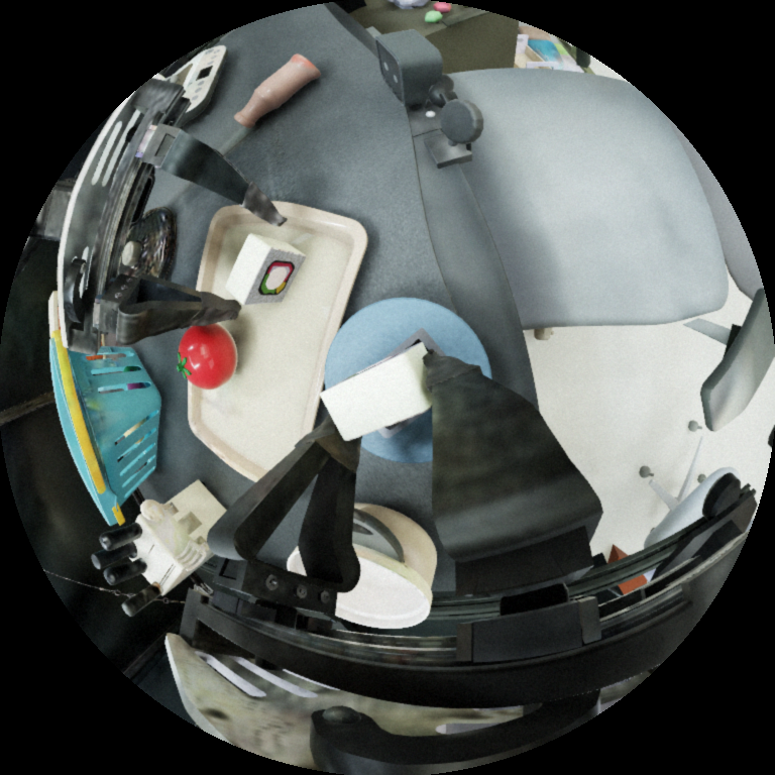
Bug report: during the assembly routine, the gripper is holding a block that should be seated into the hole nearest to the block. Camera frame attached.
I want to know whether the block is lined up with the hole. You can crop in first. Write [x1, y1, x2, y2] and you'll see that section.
[320, 270, 520, 470]
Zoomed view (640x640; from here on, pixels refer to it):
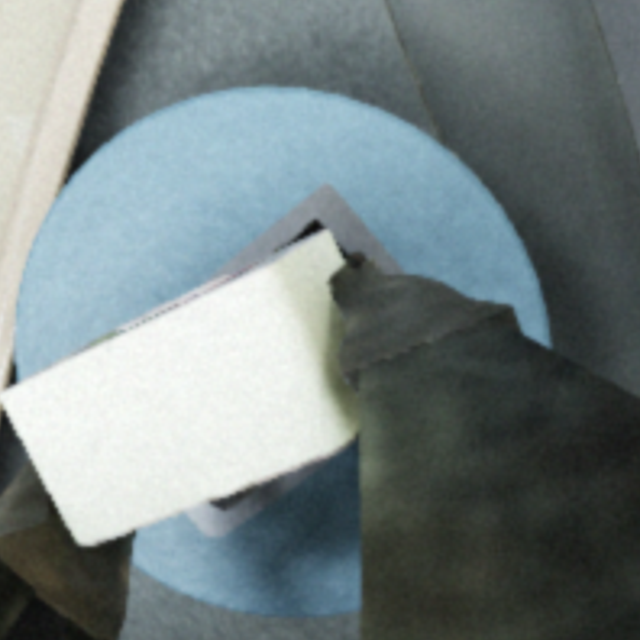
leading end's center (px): (247, 345)
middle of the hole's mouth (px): (265, 374)
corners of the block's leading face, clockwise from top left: (114, 328), (327, 225), (392, 364), (177, 452)
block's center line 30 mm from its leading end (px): (175, 409)
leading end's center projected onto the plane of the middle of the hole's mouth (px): (257, 335)
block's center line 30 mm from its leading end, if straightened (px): (186, 409)
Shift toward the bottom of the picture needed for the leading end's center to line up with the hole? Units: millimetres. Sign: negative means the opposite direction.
+6
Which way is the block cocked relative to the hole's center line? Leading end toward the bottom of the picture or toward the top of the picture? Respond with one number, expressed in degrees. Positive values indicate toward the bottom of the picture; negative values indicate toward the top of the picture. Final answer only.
0
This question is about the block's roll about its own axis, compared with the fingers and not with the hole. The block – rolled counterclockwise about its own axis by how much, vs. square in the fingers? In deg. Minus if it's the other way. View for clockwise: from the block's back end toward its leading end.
-1
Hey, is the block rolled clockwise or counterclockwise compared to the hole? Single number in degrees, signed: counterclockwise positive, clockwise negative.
-15
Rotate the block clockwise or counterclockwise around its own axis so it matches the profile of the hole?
counterclockwise
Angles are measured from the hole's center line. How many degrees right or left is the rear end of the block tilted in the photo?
3° left.
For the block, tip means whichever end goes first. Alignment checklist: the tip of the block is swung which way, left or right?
right
